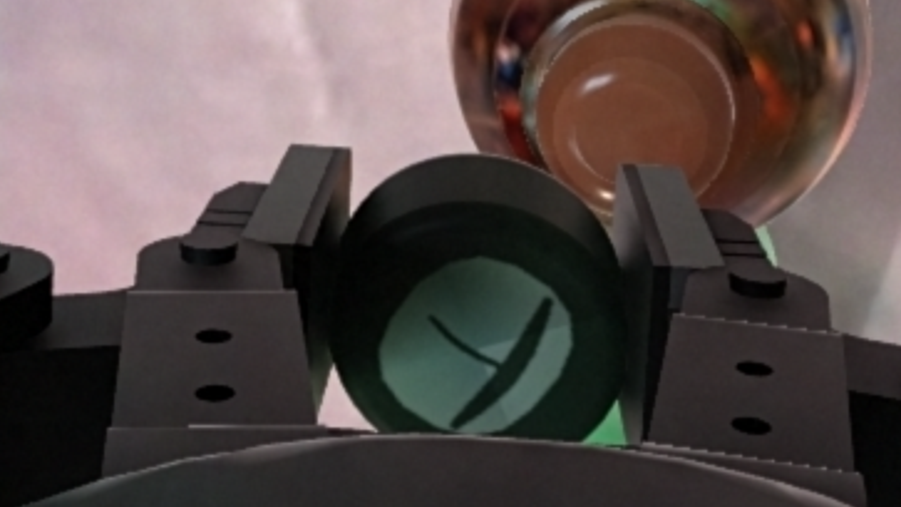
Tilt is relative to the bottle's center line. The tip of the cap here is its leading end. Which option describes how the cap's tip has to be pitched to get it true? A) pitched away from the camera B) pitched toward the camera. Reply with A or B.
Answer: A
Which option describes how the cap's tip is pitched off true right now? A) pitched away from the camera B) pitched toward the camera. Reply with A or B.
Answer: B
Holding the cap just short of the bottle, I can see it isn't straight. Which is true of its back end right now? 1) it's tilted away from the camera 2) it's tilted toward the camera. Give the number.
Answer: 1
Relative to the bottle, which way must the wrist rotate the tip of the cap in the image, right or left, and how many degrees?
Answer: Right, 10 degrees
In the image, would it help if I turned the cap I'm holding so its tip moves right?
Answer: Yes
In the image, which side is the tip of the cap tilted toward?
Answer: Left
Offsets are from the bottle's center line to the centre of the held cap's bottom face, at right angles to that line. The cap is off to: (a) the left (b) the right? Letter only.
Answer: a
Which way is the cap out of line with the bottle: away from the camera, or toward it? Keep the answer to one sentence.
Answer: It is out of line away from the camera.
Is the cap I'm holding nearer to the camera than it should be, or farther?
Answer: It's farther than it should be.
